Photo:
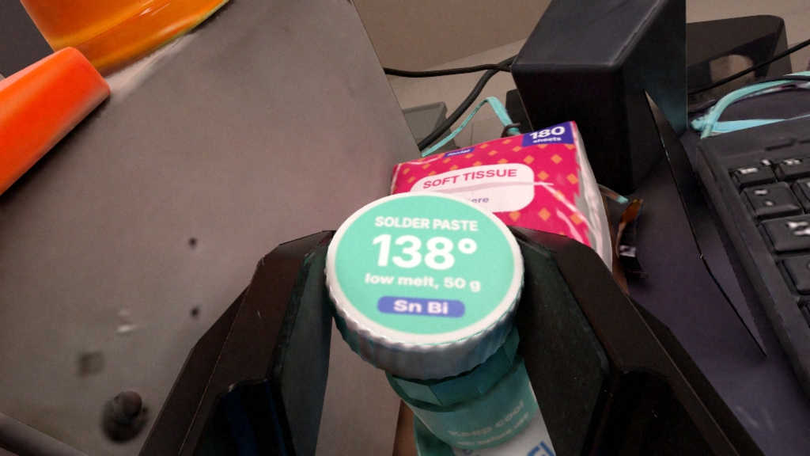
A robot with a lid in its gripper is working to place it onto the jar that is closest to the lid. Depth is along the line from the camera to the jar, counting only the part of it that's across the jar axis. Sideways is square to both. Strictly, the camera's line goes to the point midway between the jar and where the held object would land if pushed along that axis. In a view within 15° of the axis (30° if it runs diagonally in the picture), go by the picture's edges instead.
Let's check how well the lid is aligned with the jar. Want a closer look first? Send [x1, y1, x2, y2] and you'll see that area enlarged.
[280, 136, 600, 456]
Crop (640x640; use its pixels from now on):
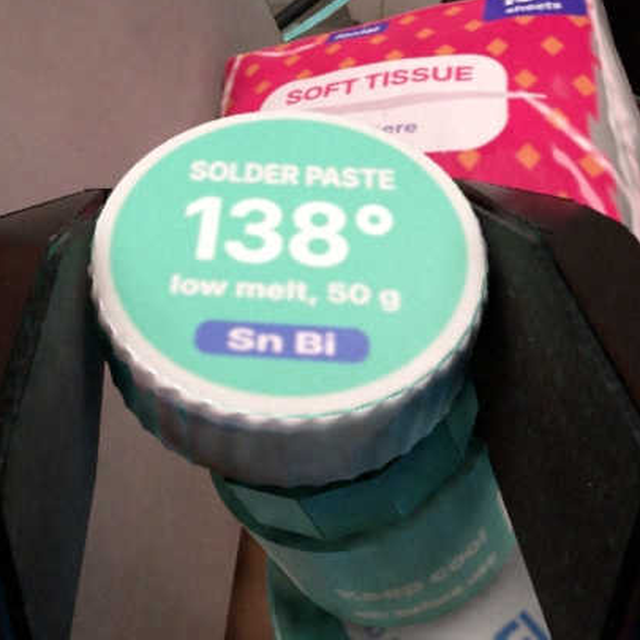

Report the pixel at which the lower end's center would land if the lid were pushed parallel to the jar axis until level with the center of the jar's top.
(313, 362)

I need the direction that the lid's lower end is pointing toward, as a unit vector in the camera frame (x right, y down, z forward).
[0.01, 0.69, 0.73]

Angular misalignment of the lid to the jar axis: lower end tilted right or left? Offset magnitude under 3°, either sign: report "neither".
left

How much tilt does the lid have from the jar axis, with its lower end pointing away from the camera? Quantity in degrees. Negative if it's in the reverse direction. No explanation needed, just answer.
13

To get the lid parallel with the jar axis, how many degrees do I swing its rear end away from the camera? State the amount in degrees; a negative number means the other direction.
13

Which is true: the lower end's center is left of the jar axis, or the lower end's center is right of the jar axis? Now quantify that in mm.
0 mm

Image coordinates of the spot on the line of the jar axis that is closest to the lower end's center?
(289, 313)

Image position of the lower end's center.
(285, 315)

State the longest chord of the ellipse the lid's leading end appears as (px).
367 px

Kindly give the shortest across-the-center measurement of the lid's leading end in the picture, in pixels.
305 px

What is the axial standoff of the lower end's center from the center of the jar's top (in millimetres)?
8 mm

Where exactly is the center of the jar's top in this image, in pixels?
(316, 360)

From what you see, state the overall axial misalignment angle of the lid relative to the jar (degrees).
22°
